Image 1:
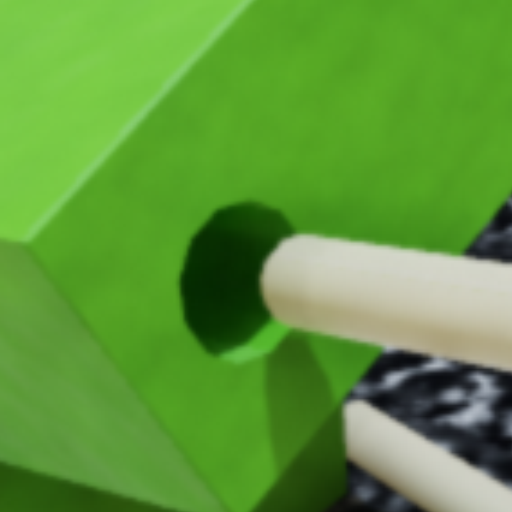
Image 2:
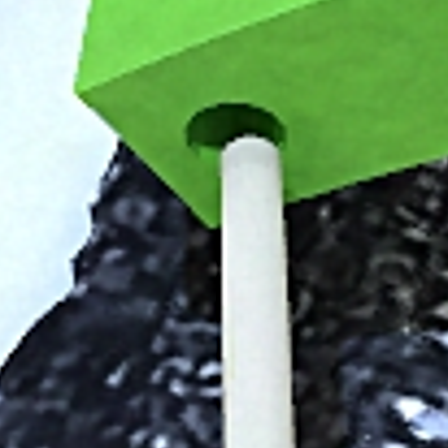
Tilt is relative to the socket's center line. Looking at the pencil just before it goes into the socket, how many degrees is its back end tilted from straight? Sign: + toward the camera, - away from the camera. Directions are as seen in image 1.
-5°

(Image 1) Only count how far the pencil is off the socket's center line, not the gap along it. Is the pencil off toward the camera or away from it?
away

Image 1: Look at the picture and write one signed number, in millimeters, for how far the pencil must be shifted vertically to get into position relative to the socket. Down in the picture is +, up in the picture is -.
+0.7 mm

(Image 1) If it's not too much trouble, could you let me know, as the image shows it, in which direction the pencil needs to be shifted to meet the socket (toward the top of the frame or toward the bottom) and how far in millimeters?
Toward the bottom of the frame, 0.7 mm

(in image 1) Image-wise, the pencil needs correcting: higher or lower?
Lower
